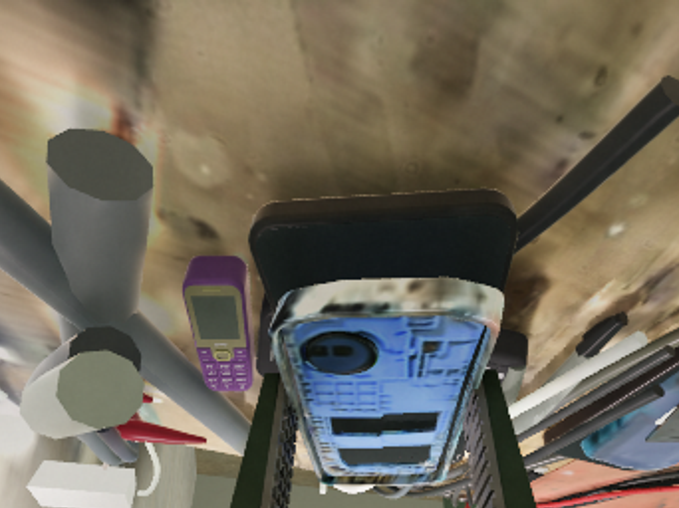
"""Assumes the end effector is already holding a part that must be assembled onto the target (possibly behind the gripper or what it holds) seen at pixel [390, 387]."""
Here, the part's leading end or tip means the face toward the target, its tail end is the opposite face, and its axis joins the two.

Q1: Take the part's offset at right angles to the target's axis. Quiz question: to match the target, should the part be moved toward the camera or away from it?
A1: Away from it
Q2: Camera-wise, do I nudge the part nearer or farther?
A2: farther
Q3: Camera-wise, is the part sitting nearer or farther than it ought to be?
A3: nearer
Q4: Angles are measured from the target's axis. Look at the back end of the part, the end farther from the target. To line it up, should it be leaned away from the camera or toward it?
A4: Toward it
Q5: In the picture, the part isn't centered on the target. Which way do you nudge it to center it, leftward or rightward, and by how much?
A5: Rightward, 1.4 mm
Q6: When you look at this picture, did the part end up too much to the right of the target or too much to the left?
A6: left
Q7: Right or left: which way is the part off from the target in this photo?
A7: It's off to the left.
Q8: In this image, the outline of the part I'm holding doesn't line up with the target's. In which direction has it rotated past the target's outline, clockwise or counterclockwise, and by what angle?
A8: Clockwise, 2°.
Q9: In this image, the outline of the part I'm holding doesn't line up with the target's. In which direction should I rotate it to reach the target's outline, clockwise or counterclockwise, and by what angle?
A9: Counterclockwise, 2°.
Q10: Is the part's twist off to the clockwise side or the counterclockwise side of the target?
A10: clockwise
